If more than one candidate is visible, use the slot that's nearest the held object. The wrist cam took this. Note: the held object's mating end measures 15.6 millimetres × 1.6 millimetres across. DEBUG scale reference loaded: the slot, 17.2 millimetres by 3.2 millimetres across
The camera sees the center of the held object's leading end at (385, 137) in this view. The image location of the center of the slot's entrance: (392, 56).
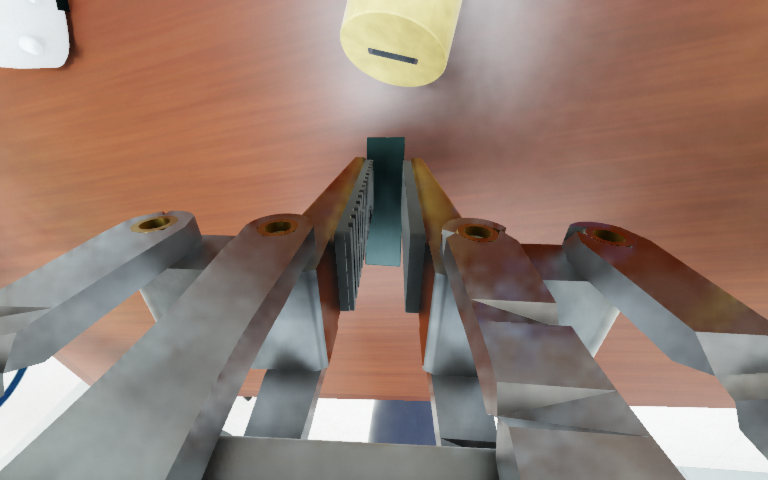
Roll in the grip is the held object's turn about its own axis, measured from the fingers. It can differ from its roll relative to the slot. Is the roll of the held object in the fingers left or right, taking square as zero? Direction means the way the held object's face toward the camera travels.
left

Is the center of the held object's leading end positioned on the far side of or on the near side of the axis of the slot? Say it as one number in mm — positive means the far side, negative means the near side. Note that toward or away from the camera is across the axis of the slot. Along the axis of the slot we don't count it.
+4.1

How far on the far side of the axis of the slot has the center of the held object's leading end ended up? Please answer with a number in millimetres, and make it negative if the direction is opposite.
+4.1

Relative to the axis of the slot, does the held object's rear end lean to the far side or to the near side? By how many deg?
7° to the far side

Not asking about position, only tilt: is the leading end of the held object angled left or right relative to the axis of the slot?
left

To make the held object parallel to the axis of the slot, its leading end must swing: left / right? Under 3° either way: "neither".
right

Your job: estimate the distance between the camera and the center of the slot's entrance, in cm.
12.8 cm

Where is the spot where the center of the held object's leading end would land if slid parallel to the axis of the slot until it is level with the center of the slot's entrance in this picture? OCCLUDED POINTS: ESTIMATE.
(403, 66)

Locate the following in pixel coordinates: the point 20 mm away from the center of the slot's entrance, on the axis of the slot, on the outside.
(380, 107)

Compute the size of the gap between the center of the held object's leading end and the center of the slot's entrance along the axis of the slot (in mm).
29.1

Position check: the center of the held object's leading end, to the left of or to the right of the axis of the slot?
right

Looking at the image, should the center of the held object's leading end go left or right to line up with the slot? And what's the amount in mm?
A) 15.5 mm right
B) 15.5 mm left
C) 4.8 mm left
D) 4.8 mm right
C

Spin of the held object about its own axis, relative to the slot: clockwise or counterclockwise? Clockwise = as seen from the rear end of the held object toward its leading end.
counterclockwise

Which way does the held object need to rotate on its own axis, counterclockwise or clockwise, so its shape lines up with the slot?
clockwise

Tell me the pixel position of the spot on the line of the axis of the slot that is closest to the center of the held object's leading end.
(375, 130)
